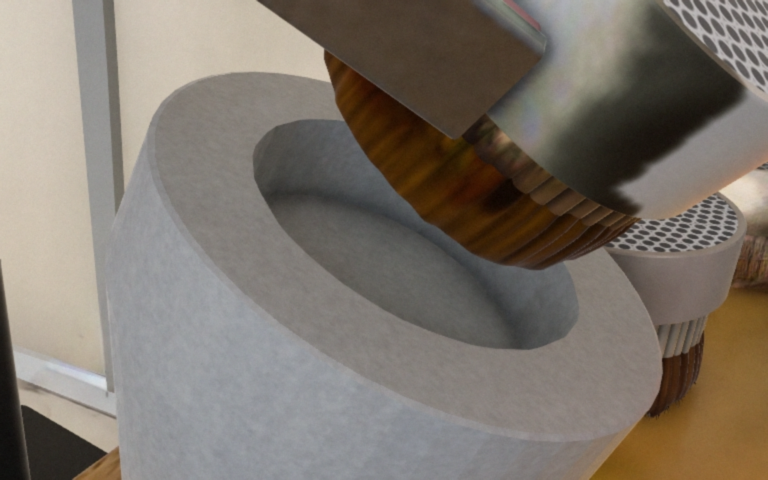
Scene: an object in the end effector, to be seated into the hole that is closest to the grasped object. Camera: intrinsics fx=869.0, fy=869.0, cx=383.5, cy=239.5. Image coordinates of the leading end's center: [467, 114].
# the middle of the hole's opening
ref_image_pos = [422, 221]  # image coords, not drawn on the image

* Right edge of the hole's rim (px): [579, 312]
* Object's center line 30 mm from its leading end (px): [574, 23]
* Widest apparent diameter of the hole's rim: 366 px
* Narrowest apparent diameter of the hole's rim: 161 px
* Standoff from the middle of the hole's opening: 28.4 mm
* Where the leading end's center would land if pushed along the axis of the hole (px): [407, 219]

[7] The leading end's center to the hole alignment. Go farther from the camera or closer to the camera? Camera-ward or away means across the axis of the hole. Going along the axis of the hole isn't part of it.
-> Farther

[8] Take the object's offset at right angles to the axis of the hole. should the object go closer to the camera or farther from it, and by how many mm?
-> farther from the camera, 3.0 mm

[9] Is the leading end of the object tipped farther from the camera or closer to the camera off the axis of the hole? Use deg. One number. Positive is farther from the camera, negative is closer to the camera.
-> 13

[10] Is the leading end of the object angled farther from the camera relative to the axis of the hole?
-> Yes

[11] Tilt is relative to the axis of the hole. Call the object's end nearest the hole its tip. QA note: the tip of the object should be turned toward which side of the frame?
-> Right

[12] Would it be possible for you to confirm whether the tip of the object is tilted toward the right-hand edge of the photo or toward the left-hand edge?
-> It is tilted toward the left-hand edge.
